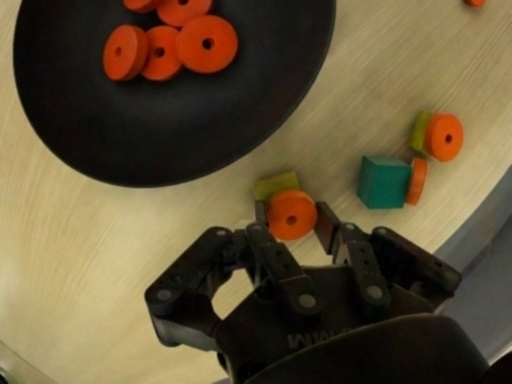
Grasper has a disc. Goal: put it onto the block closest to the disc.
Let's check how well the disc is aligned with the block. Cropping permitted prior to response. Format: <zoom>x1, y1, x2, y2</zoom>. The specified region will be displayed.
<zoom>240, 130, 370, 260</zoom>
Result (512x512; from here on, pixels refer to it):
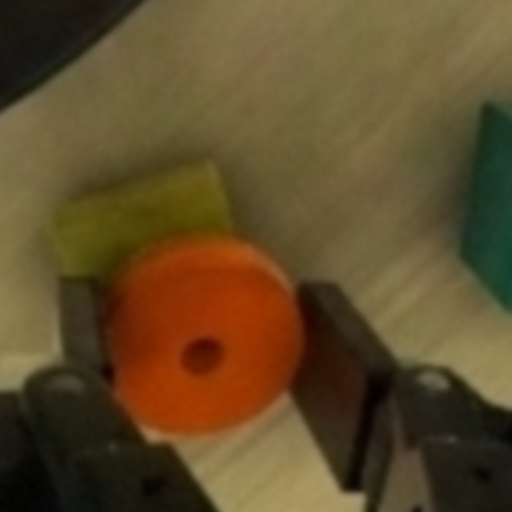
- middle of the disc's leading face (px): (193, 323)
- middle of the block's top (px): (158, 279)
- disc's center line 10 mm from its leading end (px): (202, 355)
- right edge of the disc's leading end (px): (291, 296)
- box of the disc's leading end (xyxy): [91, 232, 291, 404]
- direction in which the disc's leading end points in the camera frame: [-0.04, -0.47, 0.88]
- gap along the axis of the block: 3.8 mm
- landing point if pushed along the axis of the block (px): (190, 313)
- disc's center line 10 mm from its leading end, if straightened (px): (201, 351)

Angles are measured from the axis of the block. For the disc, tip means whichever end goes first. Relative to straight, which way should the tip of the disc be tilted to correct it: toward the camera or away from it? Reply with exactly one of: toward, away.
away

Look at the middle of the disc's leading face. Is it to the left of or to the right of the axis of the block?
right

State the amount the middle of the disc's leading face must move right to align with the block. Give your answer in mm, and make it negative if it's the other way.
-4.0

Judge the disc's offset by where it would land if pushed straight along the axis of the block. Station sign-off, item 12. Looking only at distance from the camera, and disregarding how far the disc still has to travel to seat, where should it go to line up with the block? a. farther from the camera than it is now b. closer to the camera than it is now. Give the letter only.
b

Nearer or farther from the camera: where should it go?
nearer
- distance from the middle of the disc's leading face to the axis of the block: 9.3 mm
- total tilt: 4.8 deg
